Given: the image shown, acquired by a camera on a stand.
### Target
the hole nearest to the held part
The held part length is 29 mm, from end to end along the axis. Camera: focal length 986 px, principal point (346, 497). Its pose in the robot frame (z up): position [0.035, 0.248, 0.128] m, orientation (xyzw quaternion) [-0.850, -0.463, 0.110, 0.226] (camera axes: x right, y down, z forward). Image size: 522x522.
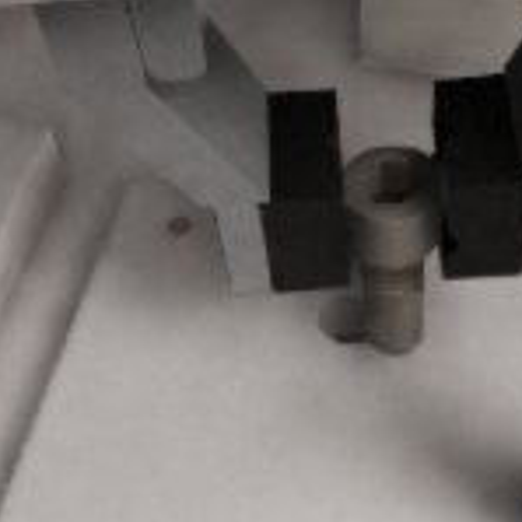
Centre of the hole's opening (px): (348, 319)
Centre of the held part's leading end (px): (393, 334)
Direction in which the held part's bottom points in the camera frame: [0.05, 0.49, 0.87]
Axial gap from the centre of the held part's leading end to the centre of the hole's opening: 2.9 mm
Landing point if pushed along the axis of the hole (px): (392, 347)
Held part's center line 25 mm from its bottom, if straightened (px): (407, 203)
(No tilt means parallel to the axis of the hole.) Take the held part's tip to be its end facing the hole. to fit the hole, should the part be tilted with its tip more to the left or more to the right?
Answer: left
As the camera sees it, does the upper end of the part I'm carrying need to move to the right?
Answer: Yes
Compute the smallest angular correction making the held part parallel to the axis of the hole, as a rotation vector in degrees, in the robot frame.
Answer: [-3, 3, 0]
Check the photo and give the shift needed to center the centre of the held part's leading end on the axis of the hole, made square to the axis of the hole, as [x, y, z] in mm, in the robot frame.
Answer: [-7.8, -2.6, 0.0]
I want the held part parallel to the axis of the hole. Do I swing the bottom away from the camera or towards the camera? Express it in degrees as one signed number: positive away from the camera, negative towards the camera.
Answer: 0.0
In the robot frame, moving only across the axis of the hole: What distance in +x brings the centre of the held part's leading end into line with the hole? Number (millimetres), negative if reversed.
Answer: -7.8
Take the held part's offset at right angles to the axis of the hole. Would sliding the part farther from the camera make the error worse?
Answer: No
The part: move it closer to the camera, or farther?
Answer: Farther
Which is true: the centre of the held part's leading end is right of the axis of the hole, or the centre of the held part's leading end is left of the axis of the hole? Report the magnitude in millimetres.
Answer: Right, 6.8 mm
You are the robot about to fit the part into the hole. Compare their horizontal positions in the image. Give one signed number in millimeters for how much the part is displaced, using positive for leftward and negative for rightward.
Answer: -6.8 mm
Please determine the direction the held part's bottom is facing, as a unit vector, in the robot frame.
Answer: [0.04, 0.06, -1.00]
